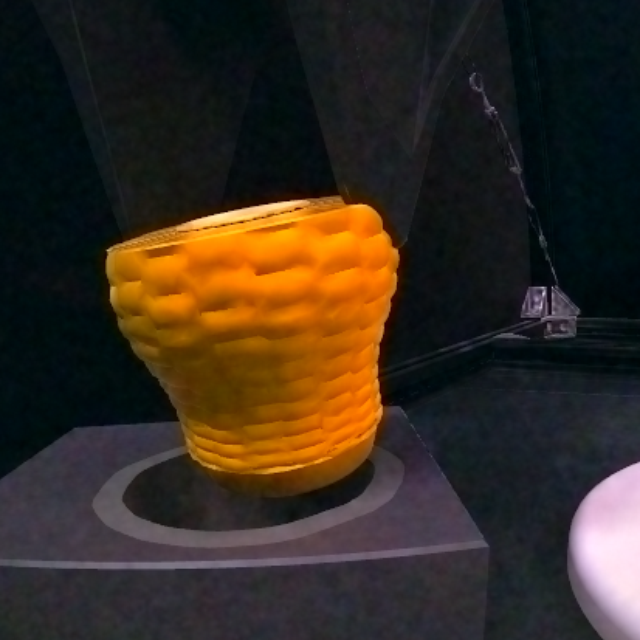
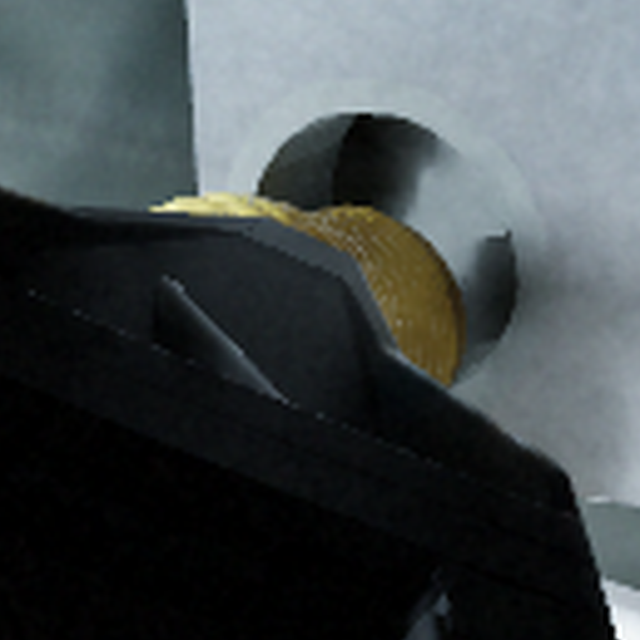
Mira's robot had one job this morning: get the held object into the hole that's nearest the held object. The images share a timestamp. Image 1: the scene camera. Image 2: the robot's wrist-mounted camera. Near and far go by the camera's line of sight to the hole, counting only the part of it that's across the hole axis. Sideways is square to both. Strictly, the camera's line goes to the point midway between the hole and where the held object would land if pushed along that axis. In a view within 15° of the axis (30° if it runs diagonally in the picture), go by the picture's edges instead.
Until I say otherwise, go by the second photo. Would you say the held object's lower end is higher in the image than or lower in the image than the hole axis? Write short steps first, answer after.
Leading end at (386, 315), hole at (378, 257)
Gap along the axis ≈ 2.6 mm
Pushed straight in, it lands at (396, 309)
Its miss has a component of 53.1 px toward the bottom of the picture
Scale that way ≈ 8.01 px/mm
Offset = 53.1 / 8.01 = 6.6 mm
=> Lower
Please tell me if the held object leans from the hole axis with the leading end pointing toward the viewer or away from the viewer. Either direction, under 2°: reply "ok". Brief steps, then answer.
Leading end at (386, 315)
10 mm back along its center line: (334, 332)
If it were straight, that would be at (347, 341)
The difference has a component of 6.7 px away from the viewer
At about 6.86 px/mm, that's 6.7 / 6.86 = 1.0 mm
Its rear end leans asin(1.0 / 10) = 6° that way, so its leading end points toward the viewer
=> Toward
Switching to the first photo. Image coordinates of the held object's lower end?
(290, 453)
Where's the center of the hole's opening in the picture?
(247, 476)
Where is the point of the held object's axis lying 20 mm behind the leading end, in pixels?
(264, 326)
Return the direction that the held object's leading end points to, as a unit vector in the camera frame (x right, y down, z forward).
[0.16, 0.92, 0.36]
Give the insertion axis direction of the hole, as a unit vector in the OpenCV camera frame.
[0.07, 0.98, 0.19]
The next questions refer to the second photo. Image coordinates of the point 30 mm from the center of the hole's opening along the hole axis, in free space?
(250, 335)
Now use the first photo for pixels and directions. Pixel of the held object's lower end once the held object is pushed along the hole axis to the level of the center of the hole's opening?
(292, 469)
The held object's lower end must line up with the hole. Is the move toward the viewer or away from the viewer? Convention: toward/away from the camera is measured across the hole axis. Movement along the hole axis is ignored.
Toward
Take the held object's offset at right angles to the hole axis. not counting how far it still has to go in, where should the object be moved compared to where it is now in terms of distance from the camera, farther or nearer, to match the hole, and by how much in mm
nearer, 1.6 mm
